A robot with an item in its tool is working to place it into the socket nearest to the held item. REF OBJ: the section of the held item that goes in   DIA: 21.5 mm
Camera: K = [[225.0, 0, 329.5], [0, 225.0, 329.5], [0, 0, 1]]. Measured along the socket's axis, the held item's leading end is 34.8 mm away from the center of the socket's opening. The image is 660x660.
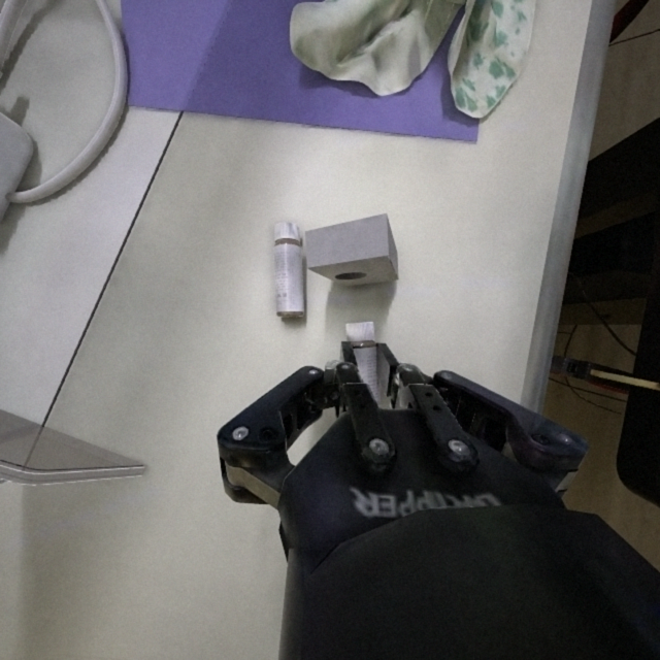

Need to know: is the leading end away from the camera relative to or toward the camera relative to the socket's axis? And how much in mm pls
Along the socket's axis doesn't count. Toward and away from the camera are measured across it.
Hard to tell from this view: somewhere between 0.0 mm and 16.0 mm away. I'd look again from closer, or from another side.
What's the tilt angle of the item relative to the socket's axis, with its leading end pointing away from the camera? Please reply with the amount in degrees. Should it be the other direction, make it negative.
1
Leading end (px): (359, 322)
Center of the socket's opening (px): (350, 276)
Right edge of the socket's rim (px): (367, 275)
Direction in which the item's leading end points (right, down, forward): [-0.07, -1.00, 0.01]
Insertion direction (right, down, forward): [-0.05, -1.00, -0.02]
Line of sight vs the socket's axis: 78 degrees
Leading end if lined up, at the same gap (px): (353, 323)
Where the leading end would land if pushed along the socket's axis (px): (357, 277)
